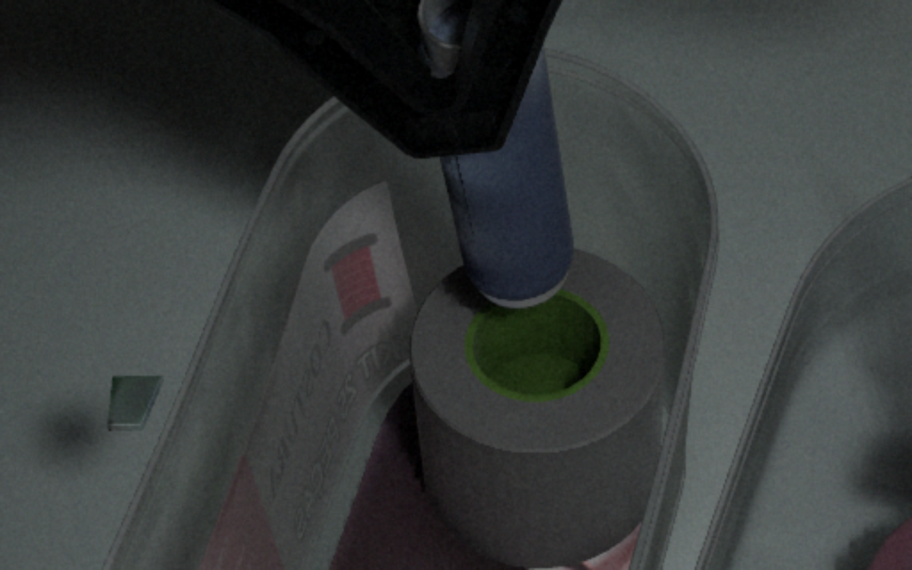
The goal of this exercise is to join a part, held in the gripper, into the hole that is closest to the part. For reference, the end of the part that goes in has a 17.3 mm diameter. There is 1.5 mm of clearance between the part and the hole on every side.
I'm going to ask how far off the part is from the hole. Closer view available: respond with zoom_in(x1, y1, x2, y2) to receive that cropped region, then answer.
zoom_in(360, 20, 810, 470)
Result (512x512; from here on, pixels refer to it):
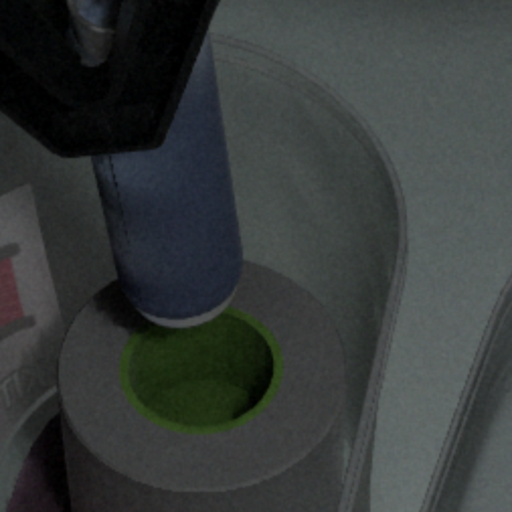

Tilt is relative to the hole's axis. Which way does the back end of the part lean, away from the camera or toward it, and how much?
Toward the camera, 2 degrees.

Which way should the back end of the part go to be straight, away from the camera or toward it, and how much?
Away from the camera, 2 degrees.

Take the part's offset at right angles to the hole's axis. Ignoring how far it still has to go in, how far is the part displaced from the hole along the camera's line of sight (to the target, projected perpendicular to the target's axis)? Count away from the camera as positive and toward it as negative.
+3.0 mm

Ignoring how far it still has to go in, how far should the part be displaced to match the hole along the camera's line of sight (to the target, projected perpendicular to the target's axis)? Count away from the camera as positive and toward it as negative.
-3.0 mm

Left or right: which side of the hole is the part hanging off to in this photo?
left

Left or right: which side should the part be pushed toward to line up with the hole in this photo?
right

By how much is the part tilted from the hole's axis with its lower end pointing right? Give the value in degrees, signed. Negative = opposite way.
3

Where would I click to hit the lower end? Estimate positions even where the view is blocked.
(184, 286)

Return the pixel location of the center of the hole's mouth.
(201, 367)

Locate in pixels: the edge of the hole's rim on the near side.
(203, 427)

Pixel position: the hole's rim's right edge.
(274, 364)

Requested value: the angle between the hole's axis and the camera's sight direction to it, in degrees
36 degrees

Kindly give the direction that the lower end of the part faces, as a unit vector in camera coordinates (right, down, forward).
[0.11, 0.57, 0.82]

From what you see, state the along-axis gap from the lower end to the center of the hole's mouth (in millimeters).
14.8 mm

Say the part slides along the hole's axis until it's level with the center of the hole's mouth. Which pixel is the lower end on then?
(186, 350)

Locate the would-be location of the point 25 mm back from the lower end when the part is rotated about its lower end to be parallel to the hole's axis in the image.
(178, 166)
